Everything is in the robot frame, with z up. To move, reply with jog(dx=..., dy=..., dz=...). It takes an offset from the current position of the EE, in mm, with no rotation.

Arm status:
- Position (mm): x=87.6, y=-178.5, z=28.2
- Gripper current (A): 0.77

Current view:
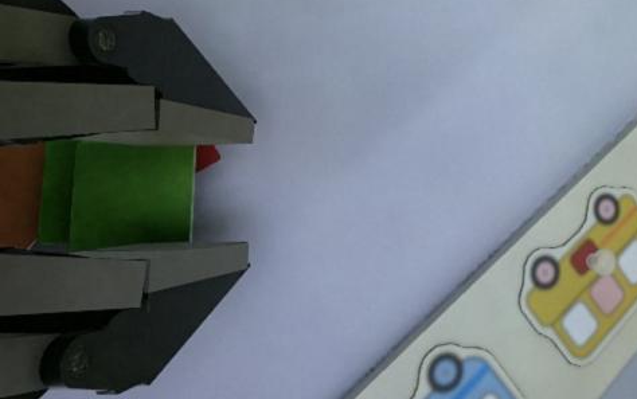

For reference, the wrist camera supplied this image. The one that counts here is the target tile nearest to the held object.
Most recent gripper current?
0.77 A
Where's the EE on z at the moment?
28.2 mm
